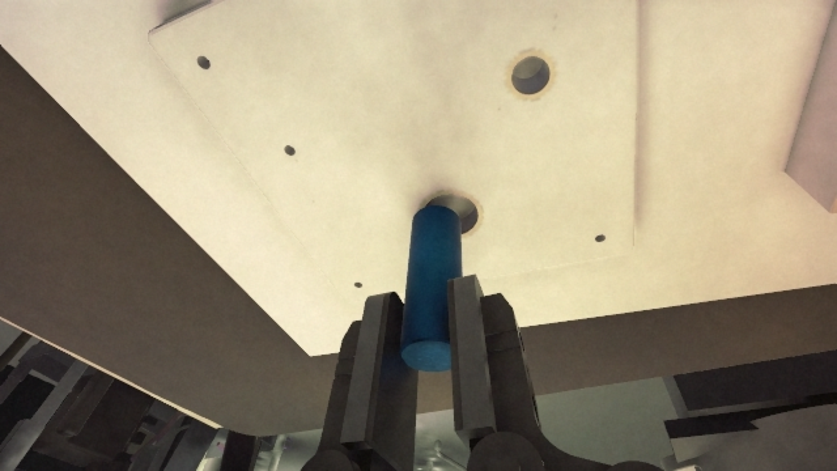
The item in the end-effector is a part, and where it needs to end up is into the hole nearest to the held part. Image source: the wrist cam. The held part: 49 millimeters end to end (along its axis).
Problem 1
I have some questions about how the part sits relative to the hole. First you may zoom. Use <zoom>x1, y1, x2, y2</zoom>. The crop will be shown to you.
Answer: <zoom>320, 110, 590, 380</zoom>
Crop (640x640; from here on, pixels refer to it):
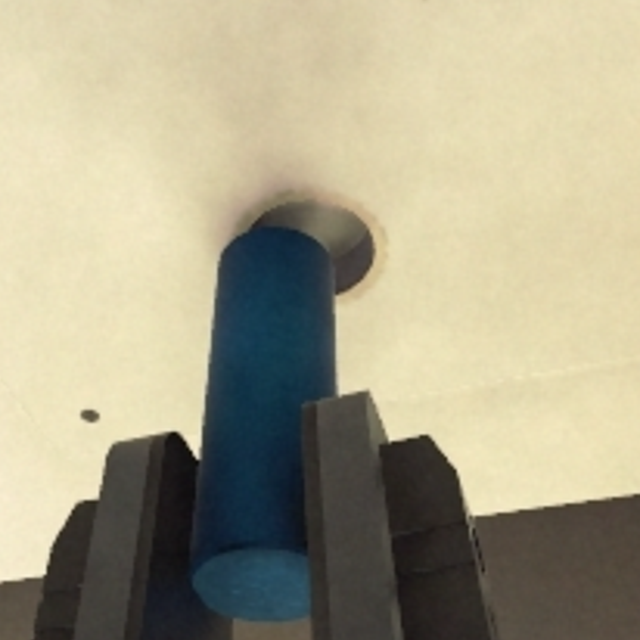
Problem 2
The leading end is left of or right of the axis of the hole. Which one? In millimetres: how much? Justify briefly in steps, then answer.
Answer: Leading end at x=275, y=268, hole at x=308, y=253
Gap along the axis ≈ 0.6 mm
Pushed straight in, it lands at x=275, y=264
Its miss has a component of 32.2 px left
Scale that way ≈ 7.24 px/mm
Offset = 32.2 / 7.24 = 4.4 mm
So: Left, 4.4 mm
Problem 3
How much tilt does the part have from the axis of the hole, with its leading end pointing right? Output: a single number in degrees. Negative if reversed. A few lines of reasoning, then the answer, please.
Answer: Leading end at x=275, y=268
30 mm back along its center line: x=270, y=438
If it were straight, that would be at x=267, y=439
The difference has a component of 3.7 px right
At about 8.65 px/mm, that's 3.7 / 8.65 = 0.4 mm
Its back end leans asin(0.4 / 30) = 1° that way, so its leading end points left
So: -1
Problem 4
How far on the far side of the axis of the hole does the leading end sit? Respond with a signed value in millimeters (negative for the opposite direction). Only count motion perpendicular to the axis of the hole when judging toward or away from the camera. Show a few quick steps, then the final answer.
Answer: Leading end at x=275, y=268, hole at x=308, y=253
Gap along the axis ≈ 0.6 mm
Pushed straight in, it lands at x=275, y=264
Its miss has a component of 12.5 px away from the camera
Scale that way ≈ 5.48 px/mm
Offset = 12.5 / 5.48 = 2.3 mm
So: 2.3
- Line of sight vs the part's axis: 41 deg
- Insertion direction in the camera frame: [0.07, -0.68, 0.73]
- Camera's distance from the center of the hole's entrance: 13.1 cm
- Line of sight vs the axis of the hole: 40 deg
